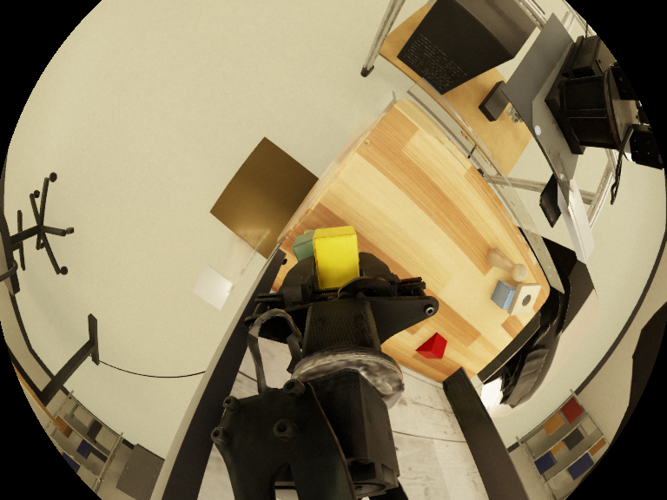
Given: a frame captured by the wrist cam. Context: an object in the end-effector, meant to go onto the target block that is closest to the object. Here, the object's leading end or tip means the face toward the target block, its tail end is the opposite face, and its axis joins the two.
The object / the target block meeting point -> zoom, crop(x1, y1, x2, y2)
crop(260, 180, 430, 350)
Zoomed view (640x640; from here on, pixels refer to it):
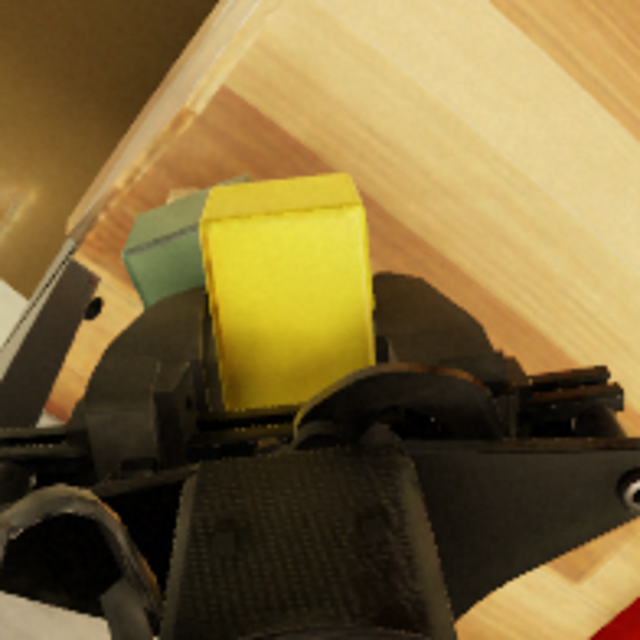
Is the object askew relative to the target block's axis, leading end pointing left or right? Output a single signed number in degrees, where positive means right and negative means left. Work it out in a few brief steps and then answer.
Leading end at (296, 323)
20 mm back along its center line: (298, 360)
If it were straight, that would be at (302, 365)
The difference has a component of 3.6 px left
At about 5.42 px/mm, that's 3.6 / 5.42 = 0.7 mm
Its tail end leans asin(0.7 / 20) = 2° that way, so its leading end points right
Answer: 2
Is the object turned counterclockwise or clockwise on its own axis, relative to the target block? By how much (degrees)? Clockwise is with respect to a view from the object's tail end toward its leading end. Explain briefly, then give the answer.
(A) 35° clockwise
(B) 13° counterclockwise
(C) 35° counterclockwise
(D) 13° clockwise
Across its leading end, its midline runs from (228, 330) to (364, 315)
Matched to the target block, that would run from (232, 344) to (361, 301)
So it's rolled about 13° clockwise
Answer: D
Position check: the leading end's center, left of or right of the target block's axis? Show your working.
Leading end at (296, 323), target block at (209, 294)
Gap along the axis ≈ 3.0 mm
Pushed straight on, it lands at (296, 317)
Its miss has a component of 86.1 px right
Scale that way ≈ 4.83 px/mm
Offset = 86.1 / 4.83 = 17.8 mm
Answer: Right
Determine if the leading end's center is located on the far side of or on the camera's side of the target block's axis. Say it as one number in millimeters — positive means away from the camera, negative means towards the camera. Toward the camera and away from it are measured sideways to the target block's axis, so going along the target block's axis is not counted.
5.5
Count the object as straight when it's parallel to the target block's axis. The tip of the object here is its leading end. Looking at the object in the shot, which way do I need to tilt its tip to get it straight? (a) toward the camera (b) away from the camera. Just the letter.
a
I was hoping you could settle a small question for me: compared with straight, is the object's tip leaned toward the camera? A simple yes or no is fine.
No
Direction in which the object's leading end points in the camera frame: [0.00, -0.28, 0.96]
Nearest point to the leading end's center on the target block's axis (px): (209, 299)
